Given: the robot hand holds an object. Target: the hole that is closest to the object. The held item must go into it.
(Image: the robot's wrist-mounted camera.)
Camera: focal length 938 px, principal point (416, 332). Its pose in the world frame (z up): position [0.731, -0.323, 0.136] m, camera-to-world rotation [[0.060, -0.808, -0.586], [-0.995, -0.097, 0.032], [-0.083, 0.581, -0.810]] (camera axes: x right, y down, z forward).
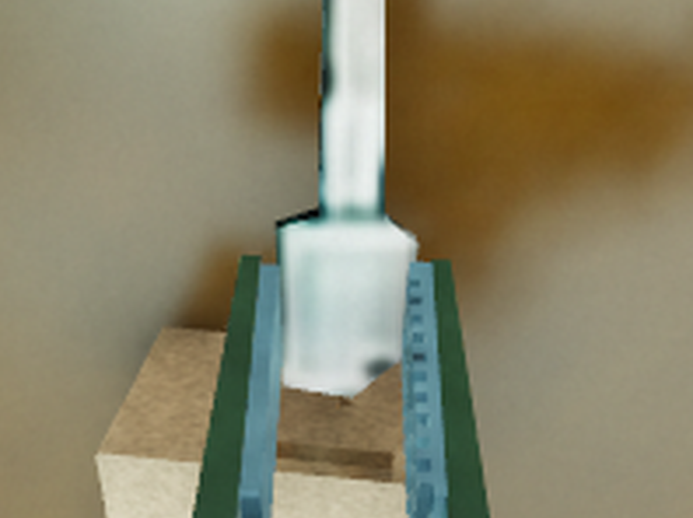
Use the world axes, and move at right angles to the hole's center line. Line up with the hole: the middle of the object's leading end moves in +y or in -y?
+y

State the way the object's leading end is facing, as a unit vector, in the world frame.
[-1.00, 0.00, 0.00]

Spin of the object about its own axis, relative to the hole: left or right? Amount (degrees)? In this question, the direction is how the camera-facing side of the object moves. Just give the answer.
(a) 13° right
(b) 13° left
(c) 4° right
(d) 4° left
a

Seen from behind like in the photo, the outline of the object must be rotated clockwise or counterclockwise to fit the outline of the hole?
clockwise

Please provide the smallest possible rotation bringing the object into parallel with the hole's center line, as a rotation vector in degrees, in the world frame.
[0, 0, 0]

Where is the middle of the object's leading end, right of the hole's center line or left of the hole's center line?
right

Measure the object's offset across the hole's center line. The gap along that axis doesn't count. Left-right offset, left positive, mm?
-2.0 mm

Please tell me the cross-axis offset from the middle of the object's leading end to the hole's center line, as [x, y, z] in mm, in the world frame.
[0.0, 2.0, 0.1]

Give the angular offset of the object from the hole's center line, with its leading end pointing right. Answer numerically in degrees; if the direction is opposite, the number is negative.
0
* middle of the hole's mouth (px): (331, 455)
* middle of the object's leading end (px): (342, 393)
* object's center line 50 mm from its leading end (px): (345, 159)
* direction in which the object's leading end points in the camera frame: [-0.06, 0.81, 0.59]

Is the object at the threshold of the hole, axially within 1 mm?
no
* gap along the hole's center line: 16.8 mm
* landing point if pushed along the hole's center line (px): (341, 455)
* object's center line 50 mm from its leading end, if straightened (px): (346, 160)
